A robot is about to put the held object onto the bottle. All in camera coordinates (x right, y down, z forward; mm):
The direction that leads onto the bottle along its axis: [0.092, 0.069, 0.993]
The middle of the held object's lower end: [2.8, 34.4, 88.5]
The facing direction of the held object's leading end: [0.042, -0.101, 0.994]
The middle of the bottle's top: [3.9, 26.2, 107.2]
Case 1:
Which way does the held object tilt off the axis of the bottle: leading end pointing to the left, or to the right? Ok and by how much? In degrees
Left, 3°

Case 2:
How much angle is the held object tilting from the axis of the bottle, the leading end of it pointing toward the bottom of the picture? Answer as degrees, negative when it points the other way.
-10

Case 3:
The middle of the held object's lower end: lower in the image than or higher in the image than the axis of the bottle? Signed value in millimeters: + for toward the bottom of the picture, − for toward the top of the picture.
9.5

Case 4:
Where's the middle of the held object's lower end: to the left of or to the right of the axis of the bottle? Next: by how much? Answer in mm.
Right, 0.6 mm
